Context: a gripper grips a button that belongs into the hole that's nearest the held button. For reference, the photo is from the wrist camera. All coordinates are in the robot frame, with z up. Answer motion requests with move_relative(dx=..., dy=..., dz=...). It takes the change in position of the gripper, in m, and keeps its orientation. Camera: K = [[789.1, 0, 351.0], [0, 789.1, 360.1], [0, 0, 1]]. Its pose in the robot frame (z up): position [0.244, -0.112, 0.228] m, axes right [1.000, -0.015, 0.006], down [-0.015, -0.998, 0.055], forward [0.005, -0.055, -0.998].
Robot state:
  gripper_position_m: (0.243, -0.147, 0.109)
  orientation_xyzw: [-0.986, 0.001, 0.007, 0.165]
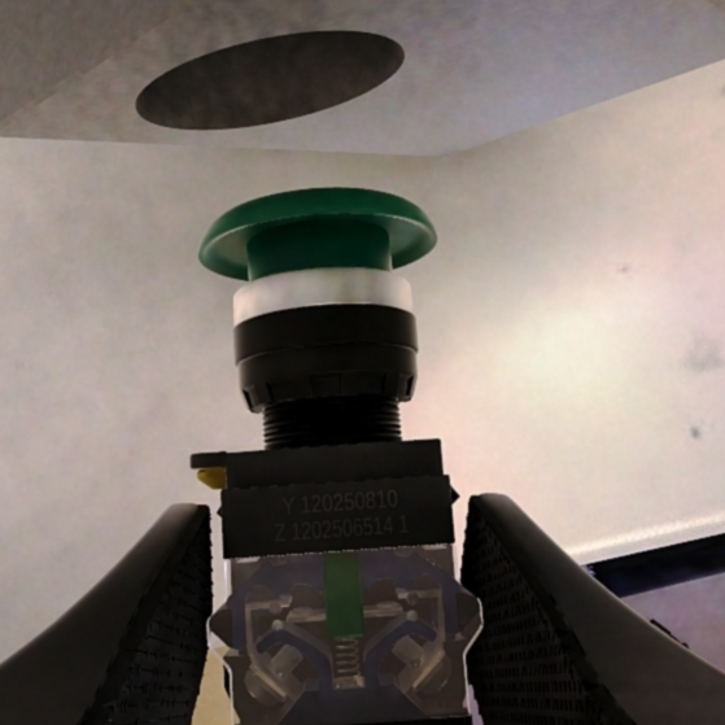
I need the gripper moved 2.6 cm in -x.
move_relative(dx=-0.026, dy=0.000, dz=0.000)
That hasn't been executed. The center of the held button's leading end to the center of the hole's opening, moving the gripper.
move_relative(dx=-0.007, dy=0.021, dz=0.003)
